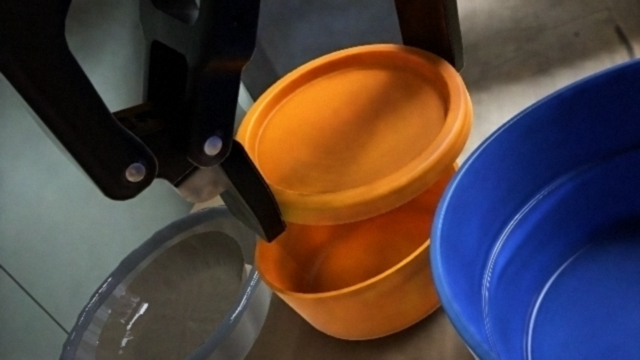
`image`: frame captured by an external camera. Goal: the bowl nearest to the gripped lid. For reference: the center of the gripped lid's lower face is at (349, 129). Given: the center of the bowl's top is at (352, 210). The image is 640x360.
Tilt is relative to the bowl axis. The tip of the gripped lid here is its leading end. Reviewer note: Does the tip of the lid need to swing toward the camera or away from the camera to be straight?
The tip needs to swing 15° toward the camera.
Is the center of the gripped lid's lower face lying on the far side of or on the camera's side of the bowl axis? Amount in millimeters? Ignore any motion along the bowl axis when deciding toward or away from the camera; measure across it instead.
far side, 8 mm
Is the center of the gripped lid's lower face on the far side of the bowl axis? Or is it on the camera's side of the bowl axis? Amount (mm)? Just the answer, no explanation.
far side, 8 mm
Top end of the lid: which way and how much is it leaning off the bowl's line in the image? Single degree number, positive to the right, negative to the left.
6°
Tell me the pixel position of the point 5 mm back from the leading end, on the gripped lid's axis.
(345, 118)
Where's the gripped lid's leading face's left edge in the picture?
(238, 179)
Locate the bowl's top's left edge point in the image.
(254, 262)
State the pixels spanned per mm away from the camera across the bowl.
1.6
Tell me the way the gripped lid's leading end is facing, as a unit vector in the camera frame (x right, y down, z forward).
[0.29, 0.67, 0.68]
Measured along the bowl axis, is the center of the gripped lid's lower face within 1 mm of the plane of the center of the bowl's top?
no
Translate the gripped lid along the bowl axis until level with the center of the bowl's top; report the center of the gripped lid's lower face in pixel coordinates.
(376, 183)
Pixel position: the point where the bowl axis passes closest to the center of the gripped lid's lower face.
(322, 155)
